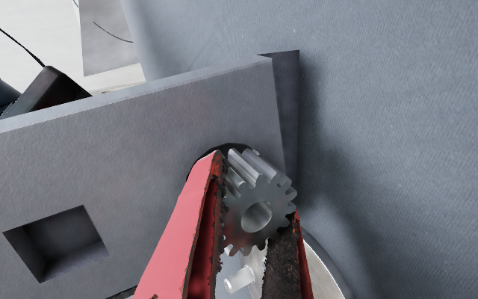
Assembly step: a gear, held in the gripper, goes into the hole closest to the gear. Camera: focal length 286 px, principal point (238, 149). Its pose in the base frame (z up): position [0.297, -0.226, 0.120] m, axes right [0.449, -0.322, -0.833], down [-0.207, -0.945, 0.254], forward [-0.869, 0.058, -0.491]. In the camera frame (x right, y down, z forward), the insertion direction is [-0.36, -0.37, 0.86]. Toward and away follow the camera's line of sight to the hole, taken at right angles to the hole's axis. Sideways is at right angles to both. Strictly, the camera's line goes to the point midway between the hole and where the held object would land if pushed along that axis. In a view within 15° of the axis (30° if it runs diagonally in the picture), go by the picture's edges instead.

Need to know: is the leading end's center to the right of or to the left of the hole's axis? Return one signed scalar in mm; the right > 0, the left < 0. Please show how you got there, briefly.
Leading end at (230, 186), hole at (227, 182)
Gap along the axis ≈ 4.0 mm
Pushed straight in, it lands at (228, 183)
Its miss has a component of 0.1 px to the right
Scale that way ≈ 2.0 px/mm
Offset = 0.1 / 2.0 = 0.0 mm
=> 0.0

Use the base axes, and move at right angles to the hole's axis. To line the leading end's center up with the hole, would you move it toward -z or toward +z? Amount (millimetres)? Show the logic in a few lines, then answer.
Move to the right ≈ -0.1 mm, along [0.40, 0.29, -0.87]
Move further from the camera ≈ -0.1 mm, along [-0.39, -0.81, -0.44]
z: -0.1 × -0.87 + -0.1 × -0.44 = 0.1 mm
=> +z, 0.1 mm

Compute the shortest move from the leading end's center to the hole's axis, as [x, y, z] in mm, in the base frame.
[0.0, 0.1, 0.1]

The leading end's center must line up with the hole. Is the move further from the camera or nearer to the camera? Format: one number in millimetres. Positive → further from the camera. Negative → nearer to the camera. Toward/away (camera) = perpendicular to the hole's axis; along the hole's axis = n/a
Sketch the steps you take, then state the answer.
Leading end at (230, 186), hole at (227, 182)
Gap along the axis ≈ 4.0 mm
Pushed straight in, it lands at (228, 183)
Its miss has a component of 0.2 px further from the camera
Scale that way ≈ 1.63 px/mm
Offset = 0.2 / 1.63 = 0.1 mm
=> -0.1

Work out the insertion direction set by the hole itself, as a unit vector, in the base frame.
[-0.83, 0.52, -0.21]

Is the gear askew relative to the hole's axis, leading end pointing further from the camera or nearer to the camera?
nearer

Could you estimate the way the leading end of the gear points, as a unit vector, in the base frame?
[-0.81, 0.58, -0.10]
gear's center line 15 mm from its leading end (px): (245, 203)
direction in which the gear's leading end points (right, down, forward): [-0.46, -0.40, 0.79]
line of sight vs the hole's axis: 35°
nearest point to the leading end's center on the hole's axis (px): (230, 186)
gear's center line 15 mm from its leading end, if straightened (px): (242, 203)
